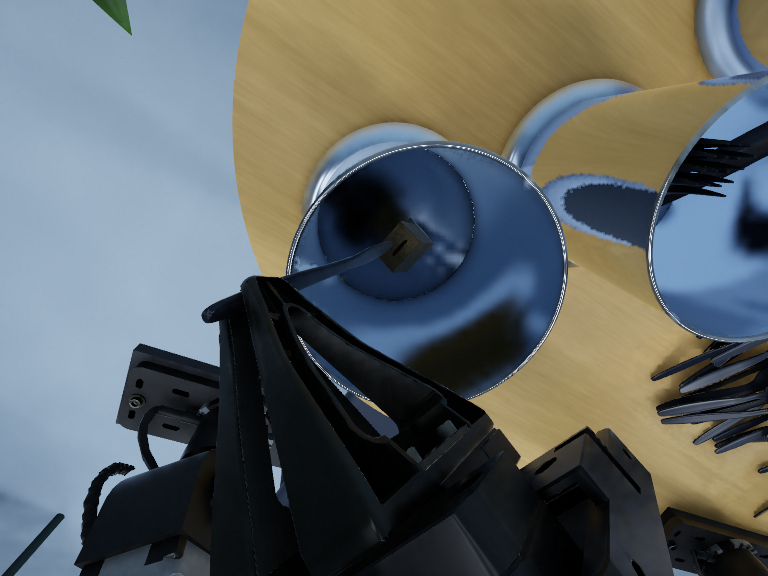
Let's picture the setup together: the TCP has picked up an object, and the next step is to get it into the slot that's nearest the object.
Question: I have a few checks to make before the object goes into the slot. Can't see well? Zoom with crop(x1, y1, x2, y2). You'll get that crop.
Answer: crop(330, 200, 440, 310)
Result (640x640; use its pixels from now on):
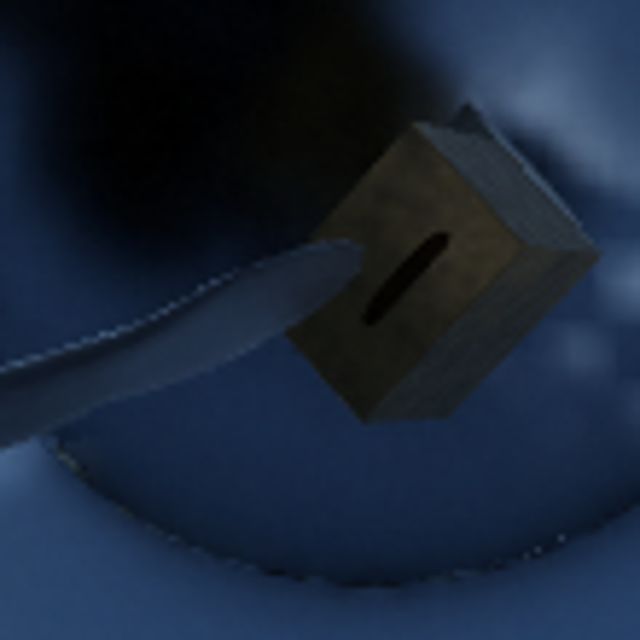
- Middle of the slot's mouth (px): (404, 277)
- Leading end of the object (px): (345, 276)
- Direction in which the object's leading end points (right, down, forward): [0.33, -0.21, 0.92]
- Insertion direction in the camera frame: [0.45, -0.06, 0.89]
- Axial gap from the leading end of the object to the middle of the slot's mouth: 19 mm
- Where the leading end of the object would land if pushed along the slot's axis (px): (418, 282)
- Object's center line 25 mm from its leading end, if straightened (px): (230, 268)
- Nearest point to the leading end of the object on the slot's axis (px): (330, 271)
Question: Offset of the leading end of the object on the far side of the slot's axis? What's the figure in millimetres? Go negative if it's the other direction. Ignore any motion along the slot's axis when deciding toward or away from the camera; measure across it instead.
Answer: -2
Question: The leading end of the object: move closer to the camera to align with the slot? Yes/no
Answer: No
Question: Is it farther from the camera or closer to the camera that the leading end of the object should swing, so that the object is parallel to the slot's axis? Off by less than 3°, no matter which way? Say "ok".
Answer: Closer
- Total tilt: 11°
